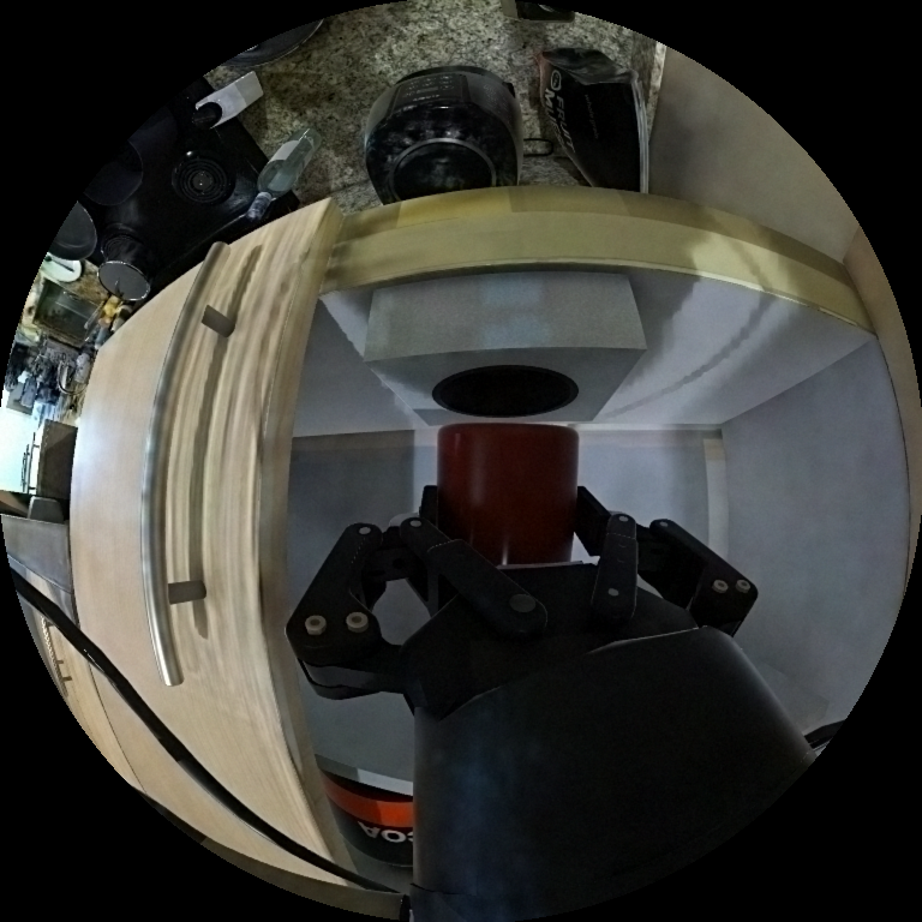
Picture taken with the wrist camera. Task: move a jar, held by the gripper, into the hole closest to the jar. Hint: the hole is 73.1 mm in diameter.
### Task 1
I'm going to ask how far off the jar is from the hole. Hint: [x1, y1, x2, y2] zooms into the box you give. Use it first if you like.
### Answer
[340, 320, 660, 640]
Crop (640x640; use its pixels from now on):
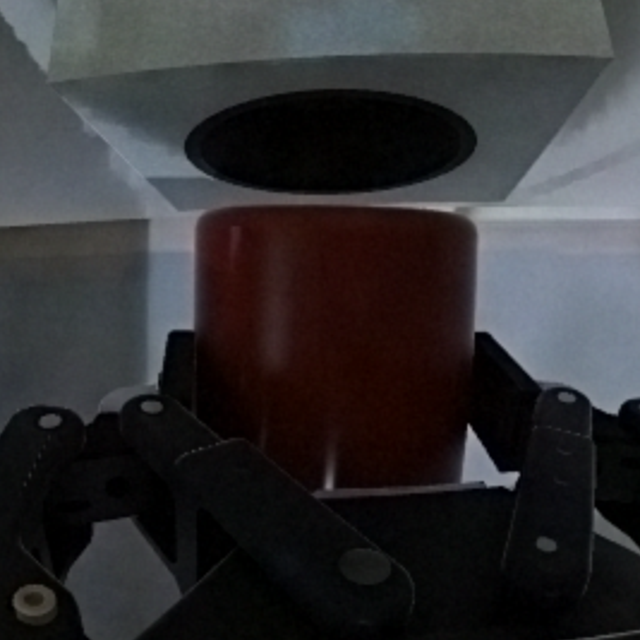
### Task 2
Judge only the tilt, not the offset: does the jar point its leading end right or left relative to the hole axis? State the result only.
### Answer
Right
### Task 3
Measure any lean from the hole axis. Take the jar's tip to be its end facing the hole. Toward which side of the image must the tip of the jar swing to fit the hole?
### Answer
Left
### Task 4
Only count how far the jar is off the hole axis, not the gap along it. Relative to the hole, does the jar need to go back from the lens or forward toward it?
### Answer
Back from the lens, 11.4 mm.
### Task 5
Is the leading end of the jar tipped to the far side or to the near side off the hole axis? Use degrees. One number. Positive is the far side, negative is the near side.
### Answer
-12
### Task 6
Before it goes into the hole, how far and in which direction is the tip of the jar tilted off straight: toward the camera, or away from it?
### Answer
12° toward the camera
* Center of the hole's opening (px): x=331, y=153
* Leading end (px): x=336, y=211
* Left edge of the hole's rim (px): x=202, y=158
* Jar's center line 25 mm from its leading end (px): x=334, y=310
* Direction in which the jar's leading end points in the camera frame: [0.02, -1.00, -0.06]
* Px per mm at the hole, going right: 3.6
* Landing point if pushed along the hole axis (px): x=334, y=137
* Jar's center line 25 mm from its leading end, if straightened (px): x=339, y=310
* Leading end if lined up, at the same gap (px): x=333, y=222
